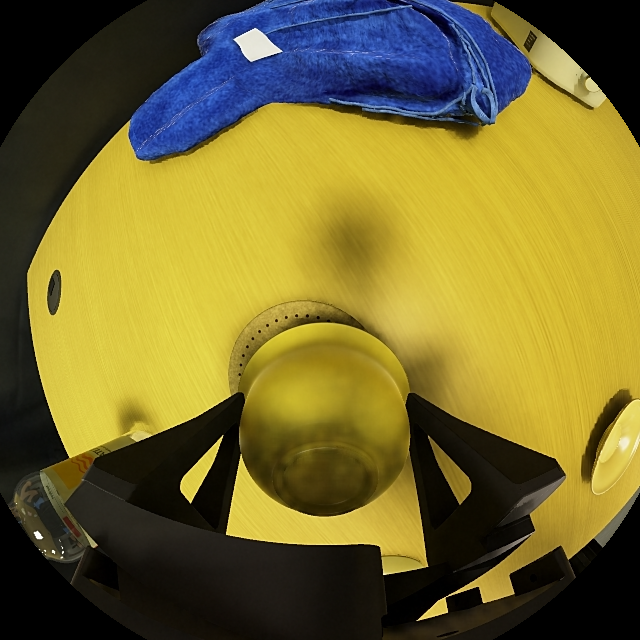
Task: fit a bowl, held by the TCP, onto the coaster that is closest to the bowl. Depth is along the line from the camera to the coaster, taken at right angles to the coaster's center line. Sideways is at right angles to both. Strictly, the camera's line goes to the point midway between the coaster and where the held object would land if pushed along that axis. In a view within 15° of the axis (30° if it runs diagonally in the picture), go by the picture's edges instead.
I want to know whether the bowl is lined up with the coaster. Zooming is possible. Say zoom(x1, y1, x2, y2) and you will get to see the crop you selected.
zoom(170, 220, 520, 570)
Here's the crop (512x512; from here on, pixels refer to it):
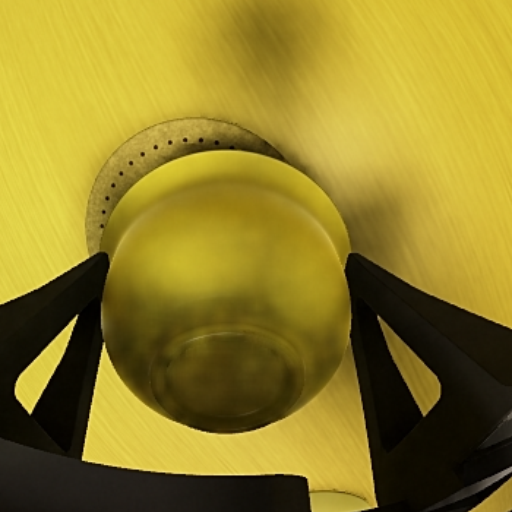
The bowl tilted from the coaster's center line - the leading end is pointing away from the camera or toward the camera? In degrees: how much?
1° toward
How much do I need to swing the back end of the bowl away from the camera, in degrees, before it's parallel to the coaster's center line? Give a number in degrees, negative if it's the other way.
-1
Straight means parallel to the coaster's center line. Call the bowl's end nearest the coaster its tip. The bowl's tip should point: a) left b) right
b
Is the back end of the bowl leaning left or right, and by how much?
Right, 10°
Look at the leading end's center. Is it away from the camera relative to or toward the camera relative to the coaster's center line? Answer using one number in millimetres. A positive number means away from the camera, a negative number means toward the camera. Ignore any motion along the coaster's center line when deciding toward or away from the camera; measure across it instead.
0.6
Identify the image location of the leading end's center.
(225, 277)
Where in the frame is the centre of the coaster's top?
(192, 240)
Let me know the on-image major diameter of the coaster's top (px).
237
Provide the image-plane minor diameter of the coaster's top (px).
223
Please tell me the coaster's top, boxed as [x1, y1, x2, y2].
[84, 116, 316, 346]
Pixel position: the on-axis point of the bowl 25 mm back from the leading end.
(225, 314)
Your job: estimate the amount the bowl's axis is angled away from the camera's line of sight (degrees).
26
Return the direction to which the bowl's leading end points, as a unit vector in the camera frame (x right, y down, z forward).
[0.02, -0.10, 0.99]
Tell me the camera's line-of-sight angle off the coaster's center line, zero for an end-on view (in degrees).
19
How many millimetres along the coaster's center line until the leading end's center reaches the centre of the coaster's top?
13.8 mm
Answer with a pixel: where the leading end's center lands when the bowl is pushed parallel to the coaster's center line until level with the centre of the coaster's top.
(230, 265)
